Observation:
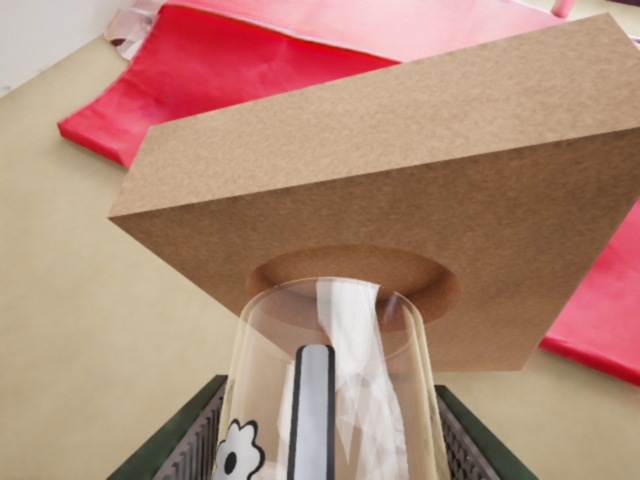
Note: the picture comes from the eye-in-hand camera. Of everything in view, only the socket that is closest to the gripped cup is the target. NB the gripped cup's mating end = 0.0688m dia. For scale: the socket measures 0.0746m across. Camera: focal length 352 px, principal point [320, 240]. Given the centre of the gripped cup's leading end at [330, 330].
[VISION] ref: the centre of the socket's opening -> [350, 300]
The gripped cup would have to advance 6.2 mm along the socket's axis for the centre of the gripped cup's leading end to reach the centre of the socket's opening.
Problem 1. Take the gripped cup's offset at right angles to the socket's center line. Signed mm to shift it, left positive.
-7 mm
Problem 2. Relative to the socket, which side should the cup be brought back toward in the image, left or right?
Right
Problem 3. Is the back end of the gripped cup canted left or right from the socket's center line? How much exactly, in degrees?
right, 1°
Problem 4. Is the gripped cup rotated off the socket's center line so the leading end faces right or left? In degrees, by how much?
left, 1°
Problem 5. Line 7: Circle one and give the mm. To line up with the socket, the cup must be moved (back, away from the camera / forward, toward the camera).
Forward, toward the camera, 15 mm
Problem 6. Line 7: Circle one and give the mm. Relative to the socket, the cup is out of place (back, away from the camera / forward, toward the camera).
Back, away from the camera, 15 mm
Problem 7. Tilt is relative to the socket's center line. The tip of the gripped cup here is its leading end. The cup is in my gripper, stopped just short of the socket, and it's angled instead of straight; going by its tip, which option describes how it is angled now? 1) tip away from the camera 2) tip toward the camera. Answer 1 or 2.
1
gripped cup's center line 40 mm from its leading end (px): [328, 448]
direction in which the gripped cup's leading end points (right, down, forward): [0.03, -0.73, 0.69]
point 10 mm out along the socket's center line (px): [350, 327]
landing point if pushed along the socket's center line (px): [331, 314]
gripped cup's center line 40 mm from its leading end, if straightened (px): [326, 451]
